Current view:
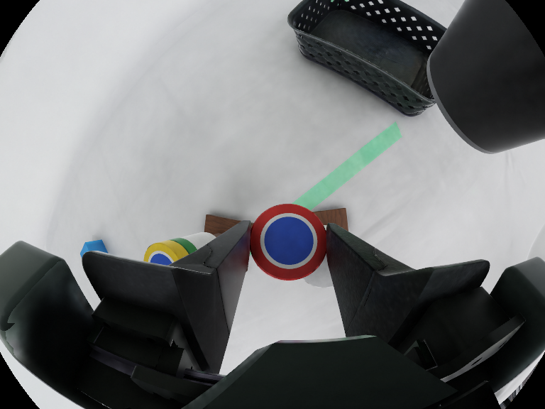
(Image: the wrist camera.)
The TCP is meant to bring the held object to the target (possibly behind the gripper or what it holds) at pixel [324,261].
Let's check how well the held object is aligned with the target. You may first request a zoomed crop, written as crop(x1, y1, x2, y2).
crop(160, 120, 390, 350)
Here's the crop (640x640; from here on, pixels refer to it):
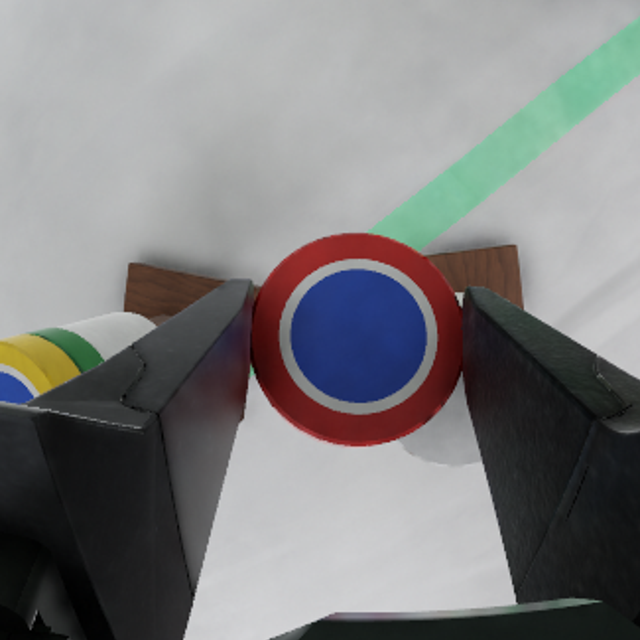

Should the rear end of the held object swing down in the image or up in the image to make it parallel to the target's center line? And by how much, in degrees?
down, 22.7°

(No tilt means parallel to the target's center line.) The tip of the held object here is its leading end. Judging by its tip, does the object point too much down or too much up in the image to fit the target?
down

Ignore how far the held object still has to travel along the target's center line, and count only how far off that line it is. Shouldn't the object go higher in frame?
No

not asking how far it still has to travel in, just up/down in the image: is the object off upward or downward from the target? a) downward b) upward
b

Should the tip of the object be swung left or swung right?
It should be swung right.

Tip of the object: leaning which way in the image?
Left

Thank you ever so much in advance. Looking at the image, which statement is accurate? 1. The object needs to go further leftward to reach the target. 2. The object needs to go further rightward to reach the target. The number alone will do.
2

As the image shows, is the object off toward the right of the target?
No

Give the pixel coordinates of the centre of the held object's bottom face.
(353, 348)

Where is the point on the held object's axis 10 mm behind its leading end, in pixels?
(357, 337)

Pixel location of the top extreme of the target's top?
(461, 310)

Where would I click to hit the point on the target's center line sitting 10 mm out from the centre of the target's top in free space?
(460, 405)

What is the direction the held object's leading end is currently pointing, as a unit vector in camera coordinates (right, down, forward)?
[-0.01, 0.38, 0.93]

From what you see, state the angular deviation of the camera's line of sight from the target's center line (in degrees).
16.0°

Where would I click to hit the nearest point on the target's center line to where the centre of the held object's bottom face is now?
(462, 423)

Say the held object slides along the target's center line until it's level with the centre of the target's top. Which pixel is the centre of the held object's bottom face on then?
(366, 329)

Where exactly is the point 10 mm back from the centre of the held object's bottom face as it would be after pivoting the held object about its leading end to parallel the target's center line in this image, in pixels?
(346, 358)
